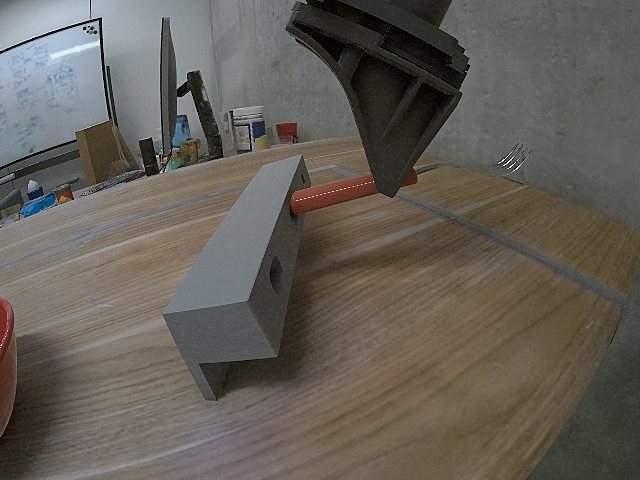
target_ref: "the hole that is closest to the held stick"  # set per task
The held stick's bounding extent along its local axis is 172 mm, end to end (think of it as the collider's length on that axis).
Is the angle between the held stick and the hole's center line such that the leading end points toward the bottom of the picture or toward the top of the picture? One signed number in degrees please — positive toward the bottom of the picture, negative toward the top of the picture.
0
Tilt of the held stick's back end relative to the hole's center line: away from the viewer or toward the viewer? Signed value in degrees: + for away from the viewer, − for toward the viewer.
0
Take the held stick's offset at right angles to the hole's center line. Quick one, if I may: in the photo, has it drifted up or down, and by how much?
Up, 7 mm
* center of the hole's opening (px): (293,213)
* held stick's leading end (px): (292,204)
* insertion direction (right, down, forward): [-0.96, 0.22, 0.17]
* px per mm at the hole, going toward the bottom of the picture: 1.4
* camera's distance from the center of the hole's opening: 21.7 cm
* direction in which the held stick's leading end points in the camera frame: [-0.96, 0.21, 0.17]
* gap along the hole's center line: 0 mm
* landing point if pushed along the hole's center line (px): (291,204)
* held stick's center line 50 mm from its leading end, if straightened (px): (363,186)
